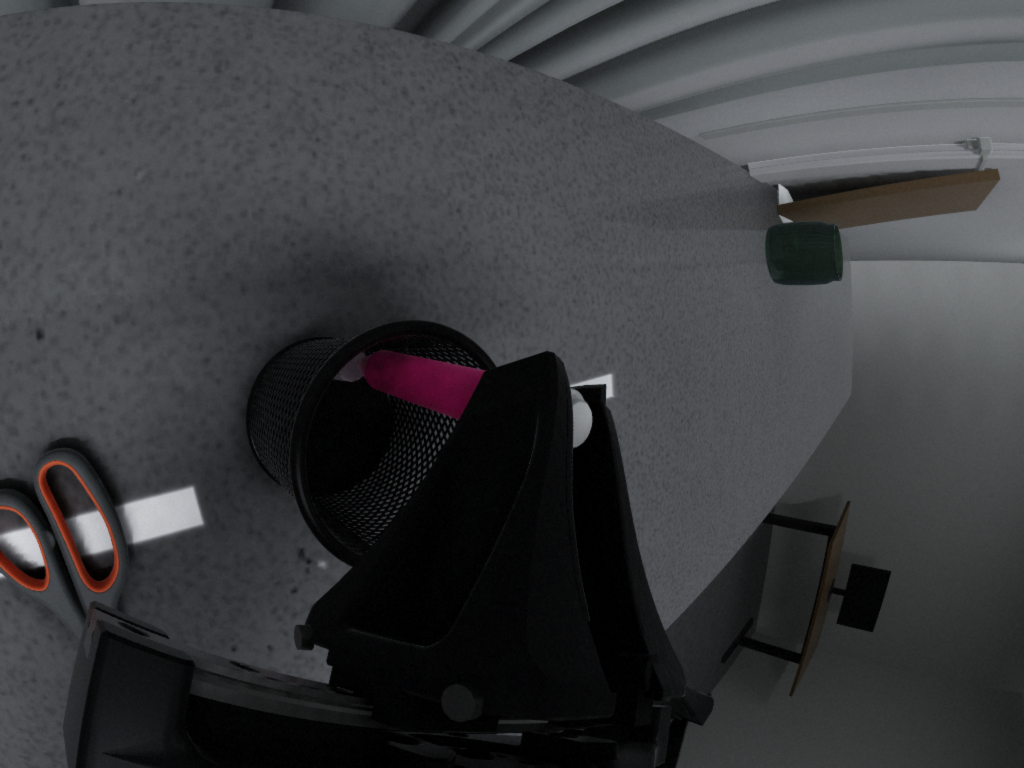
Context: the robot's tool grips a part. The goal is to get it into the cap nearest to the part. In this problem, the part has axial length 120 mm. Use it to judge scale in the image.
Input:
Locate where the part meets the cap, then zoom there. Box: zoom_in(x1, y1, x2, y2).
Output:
zoom_in(310, 300, 410, 400)
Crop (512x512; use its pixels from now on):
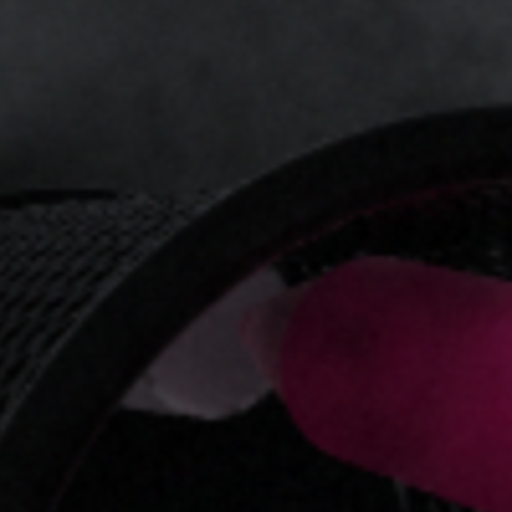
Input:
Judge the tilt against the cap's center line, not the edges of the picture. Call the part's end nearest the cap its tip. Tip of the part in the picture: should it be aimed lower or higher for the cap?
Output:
lower
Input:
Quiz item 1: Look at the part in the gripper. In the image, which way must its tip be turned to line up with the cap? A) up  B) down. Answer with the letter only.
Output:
B
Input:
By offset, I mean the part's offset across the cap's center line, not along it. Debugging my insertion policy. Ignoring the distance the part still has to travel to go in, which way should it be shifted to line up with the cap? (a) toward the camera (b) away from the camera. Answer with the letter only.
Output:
b
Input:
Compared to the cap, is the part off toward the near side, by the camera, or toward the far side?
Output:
Toward the near side, 1.9 mm.
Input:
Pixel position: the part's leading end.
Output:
(252, 325)
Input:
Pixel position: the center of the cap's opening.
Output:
(212, 327)
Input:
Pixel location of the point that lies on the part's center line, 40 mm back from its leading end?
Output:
(482, 391)
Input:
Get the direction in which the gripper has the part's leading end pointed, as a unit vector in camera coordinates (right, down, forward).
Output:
[-0.66, -0.15, 0.73]
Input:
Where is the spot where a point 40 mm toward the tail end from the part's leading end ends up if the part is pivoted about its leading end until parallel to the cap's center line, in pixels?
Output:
(488, 345)
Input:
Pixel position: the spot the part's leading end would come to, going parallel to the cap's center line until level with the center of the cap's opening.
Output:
(192, 320)
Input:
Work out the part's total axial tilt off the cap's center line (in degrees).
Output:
4.7°
